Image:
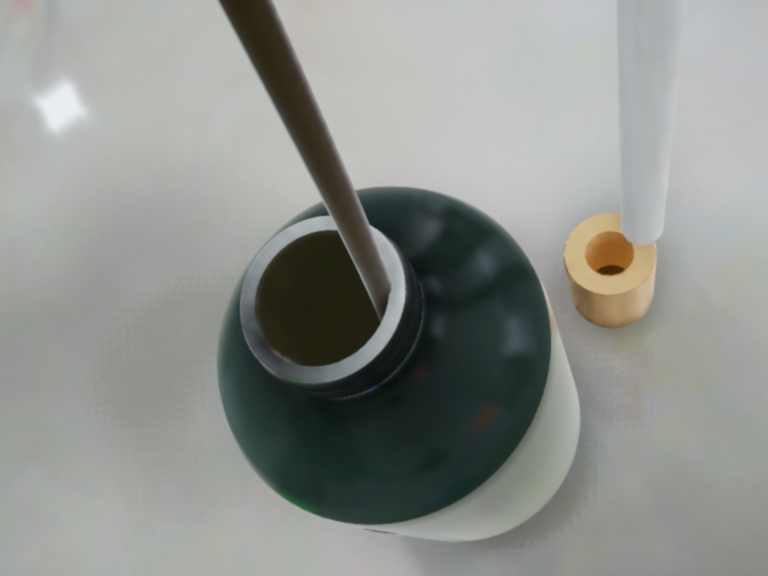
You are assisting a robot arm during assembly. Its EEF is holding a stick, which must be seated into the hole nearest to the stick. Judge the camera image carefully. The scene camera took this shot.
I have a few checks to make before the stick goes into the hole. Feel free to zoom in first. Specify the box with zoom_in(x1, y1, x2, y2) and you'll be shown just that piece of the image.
zoom_in(510, 120, 760, 370)
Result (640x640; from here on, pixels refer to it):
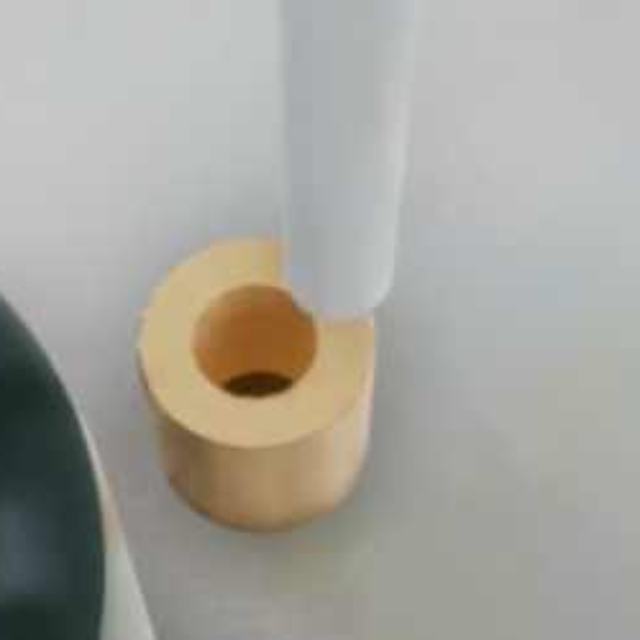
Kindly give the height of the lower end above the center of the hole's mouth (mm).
24.7
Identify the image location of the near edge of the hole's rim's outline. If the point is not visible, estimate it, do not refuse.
(255, 398)
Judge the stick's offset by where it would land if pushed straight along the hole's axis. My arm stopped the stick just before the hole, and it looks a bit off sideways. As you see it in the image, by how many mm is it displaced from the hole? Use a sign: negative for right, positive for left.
-6.8 mm
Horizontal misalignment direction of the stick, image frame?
right
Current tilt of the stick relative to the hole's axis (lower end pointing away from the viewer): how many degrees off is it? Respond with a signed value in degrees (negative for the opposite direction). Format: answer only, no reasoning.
-0.5
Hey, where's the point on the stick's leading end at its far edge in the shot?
(336, 230)
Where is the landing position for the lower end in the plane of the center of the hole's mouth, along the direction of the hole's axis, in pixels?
(334, 387)
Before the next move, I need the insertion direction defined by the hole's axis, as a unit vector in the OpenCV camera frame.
[0.29, 0.33, 0.90]
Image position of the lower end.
(338, 276)
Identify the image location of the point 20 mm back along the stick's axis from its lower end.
(343, 157)
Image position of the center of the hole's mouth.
(254, 340)
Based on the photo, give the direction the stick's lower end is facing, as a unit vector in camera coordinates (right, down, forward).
[0.29, 0.34, 0.90]
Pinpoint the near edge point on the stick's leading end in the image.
(339, 324)
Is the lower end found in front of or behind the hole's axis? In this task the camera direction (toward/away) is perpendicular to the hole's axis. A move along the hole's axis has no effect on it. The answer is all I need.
In front
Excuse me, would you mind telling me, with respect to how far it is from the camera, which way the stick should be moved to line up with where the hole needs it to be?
Farther from the camera
